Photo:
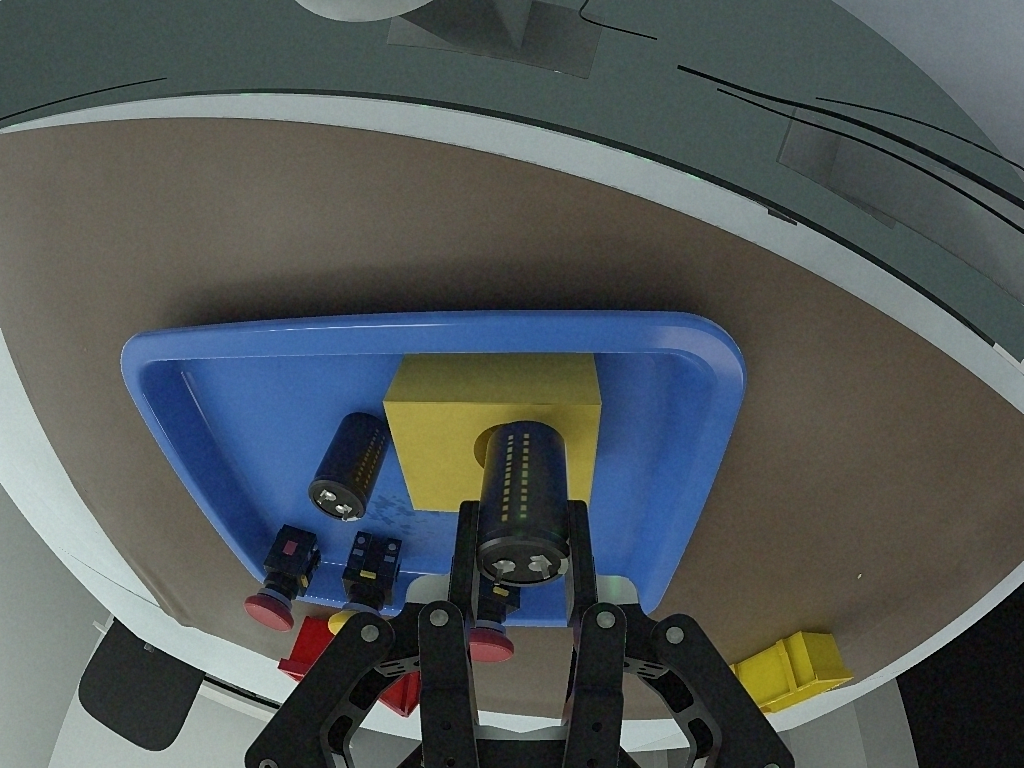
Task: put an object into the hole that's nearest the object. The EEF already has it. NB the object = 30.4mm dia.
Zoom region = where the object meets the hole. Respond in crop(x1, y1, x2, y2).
crop(340, 270, 720, 650)
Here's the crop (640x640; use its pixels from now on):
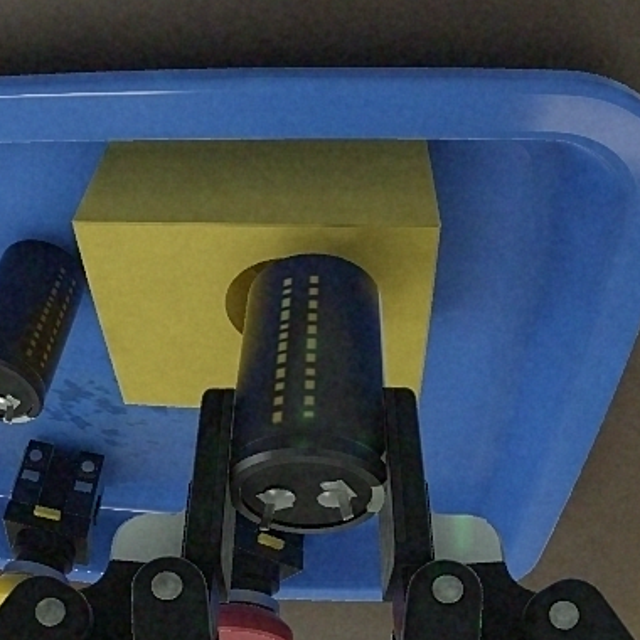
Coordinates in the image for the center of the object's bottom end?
(314, 300)
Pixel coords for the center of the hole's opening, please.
(291, 308)
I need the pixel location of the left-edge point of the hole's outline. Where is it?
(224, 303)
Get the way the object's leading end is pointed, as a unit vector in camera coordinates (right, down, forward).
[0.05, -0.59, 0.81]
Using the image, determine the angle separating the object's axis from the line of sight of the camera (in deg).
44 degrees
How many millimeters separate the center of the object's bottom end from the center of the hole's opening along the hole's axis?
12.3 mm
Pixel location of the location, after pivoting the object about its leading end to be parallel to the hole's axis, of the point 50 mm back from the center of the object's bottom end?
(304, 488)
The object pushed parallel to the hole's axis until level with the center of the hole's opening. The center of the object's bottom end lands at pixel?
(316, 265)
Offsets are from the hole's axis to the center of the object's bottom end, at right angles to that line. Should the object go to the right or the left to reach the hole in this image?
The left
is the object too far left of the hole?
no
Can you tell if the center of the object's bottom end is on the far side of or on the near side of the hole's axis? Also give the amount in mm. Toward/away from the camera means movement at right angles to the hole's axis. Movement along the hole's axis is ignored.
near side, 15.1 mm
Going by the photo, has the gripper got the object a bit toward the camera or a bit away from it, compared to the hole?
A bit toward the camera, 15.1 mm.
